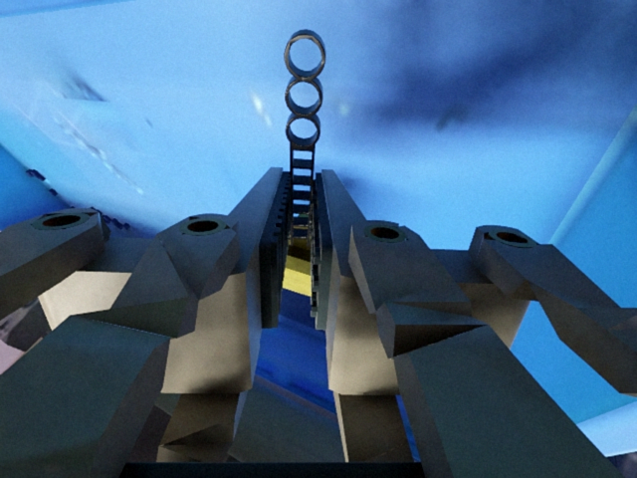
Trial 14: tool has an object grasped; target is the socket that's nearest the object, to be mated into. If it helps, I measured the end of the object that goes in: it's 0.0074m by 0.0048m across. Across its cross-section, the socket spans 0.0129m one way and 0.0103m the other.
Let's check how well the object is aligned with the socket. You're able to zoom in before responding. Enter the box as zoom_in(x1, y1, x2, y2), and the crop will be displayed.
zoom_in(230, 180, 350, 300)
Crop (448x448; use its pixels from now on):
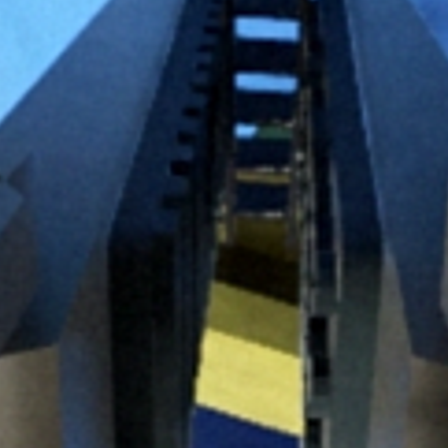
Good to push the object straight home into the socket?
No. Swing the object's tail end 24.1° towards the camera, pivoting on its leading end. Turn it 13.7° clockwise, as seen from its tail end. Then slide it straight in.
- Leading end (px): (261, 230)
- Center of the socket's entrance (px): (257, 246)
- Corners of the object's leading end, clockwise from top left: (227, 212), (297, 216), (295, 250), (223, 245)
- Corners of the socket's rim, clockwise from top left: (216, 186), (329, 221), (300, 309), (184, 272)
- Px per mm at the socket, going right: 9.3
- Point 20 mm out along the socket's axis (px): (258, 174)
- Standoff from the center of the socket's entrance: 4 mm
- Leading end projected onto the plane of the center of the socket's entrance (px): (260, 242)
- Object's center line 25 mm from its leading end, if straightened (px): (263, 129)
